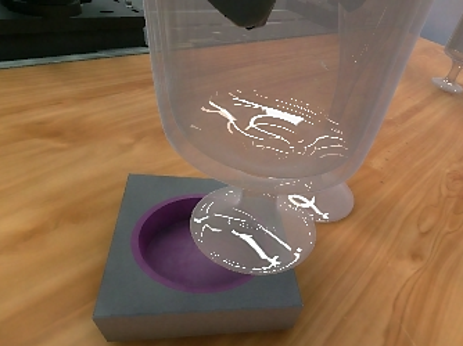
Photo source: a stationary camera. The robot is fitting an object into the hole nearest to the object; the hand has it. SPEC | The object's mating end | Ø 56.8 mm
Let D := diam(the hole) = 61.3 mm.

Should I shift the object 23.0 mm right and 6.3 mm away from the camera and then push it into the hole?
No. That move goes the wrong way. Move the object 23.0 mm left and 6.3 mm away from the camera. Then guide it straight in.
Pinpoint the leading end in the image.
(254, 228)
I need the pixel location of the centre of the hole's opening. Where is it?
(205, 236)
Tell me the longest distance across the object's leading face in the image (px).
124 px
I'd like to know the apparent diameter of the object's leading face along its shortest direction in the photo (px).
85 px
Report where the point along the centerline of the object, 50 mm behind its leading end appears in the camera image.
(270, 117)
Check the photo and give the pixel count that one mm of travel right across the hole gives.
2.1
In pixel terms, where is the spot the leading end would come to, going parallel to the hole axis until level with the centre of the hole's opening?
(251, 249)
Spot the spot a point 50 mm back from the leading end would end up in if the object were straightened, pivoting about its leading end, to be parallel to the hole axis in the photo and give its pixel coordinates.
(273, 118)
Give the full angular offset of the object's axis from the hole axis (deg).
1°
